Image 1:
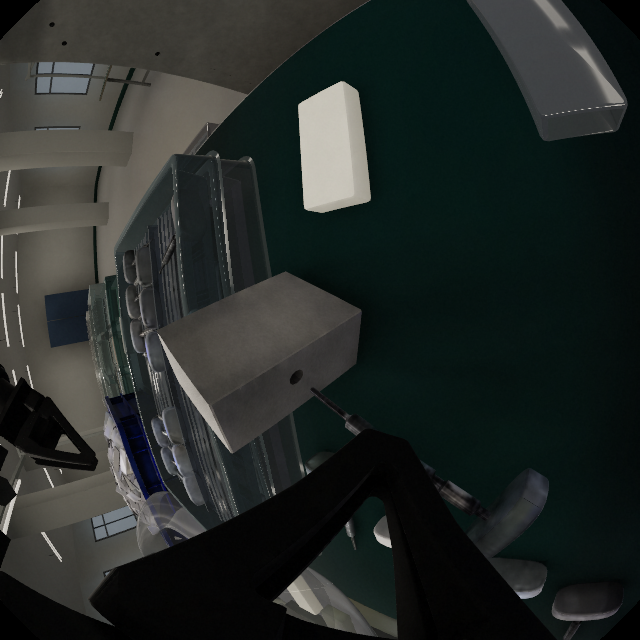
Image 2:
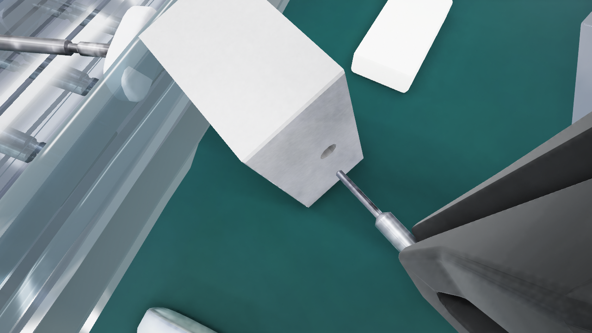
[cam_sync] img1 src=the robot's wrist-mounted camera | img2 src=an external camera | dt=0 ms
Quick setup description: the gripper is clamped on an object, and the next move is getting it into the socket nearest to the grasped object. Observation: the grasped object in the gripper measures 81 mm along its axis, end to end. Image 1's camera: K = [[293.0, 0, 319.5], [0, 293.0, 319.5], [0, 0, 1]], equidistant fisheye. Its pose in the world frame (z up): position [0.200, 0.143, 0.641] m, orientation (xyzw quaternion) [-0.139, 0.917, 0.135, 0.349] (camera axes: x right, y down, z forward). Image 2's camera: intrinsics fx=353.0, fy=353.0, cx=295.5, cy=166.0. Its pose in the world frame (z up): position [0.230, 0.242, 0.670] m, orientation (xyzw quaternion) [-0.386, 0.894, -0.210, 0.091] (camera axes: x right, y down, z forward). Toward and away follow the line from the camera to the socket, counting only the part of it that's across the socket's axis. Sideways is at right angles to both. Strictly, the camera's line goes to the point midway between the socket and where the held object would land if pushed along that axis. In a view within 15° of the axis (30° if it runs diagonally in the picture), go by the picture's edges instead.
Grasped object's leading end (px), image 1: (311, 389)
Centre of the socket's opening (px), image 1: (296, 377)
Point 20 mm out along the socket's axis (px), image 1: (337, 408)
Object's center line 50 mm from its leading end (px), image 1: (428, 476)
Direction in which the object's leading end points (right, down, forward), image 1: [-0.69, -0.43, 0.58]
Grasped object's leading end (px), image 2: (337, 171)
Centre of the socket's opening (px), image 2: (328, 151)
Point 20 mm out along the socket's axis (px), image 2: (374, 199)
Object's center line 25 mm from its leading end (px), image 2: (397, 234)
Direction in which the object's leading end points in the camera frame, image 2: [-0.62, -0.69, 0.36]
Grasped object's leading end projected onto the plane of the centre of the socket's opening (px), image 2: (323, 157)
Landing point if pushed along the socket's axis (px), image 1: (299, 379)
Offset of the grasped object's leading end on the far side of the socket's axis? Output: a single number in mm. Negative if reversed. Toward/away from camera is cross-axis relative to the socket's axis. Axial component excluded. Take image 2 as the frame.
0.9
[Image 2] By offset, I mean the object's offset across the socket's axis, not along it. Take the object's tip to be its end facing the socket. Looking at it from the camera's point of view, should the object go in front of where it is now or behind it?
front
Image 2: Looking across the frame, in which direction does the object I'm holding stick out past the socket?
To the left.
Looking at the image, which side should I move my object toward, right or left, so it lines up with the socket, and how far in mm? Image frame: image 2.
Right, 2.2 mm
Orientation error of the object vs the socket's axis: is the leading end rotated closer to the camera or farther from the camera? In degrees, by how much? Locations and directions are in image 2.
Farther, 0.6 degrees
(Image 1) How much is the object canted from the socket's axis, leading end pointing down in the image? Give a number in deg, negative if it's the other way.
-0.5
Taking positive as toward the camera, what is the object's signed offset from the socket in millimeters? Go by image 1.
-2.4 mm
